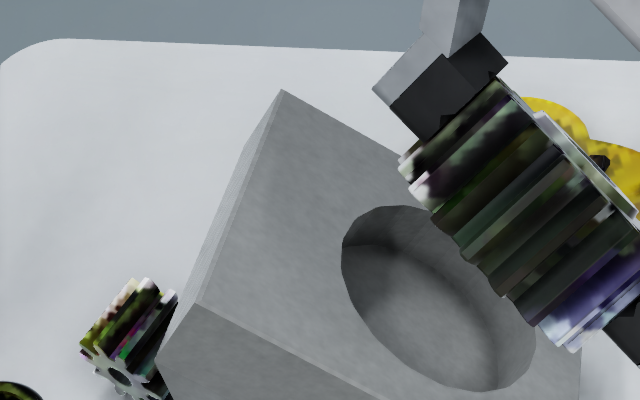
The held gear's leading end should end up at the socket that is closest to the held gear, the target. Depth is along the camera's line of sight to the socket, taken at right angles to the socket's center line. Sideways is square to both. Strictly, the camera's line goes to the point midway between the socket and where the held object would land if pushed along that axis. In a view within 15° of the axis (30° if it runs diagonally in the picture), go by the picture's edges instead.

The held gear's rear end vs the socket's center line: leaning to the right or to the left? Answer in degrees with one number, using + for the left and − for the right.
-5

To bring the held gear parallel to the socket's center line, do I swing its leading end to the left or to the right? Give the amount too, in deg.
5° right

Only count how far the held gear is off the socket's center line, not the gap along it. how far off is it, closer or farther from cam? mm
closer, 29.3 mm

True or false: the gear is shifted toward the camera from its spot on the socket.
True

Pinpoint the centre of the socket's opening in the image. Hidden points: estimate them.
(440, 294)

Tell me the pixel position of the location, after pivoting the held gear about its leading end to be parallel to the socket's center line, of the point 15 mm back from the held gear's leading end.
(530, 206)

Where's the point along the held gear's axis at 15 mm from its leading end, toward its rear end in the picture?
(543, 202)

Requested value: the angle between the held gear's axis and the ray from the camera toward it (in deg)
82

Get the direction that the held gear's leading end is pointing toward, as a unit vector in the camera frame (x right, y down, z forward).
[-0.71, 0.68, 0.21]

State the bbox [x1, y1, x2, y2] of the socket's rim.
[340, 205, 536, 392]

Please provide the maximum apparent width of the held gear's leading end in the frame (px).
261

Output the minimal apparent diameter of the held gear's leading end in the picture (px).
37

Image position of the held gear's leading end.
(486, 254)

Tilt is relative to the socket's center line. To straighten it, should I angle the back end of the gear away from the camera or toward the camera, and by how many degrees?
Toward the camera, 28 degrees

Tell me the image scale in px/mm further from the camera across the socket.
2.7

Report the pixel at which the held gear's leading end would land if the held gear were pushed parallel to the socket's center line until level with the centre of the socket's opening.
(387, 362)
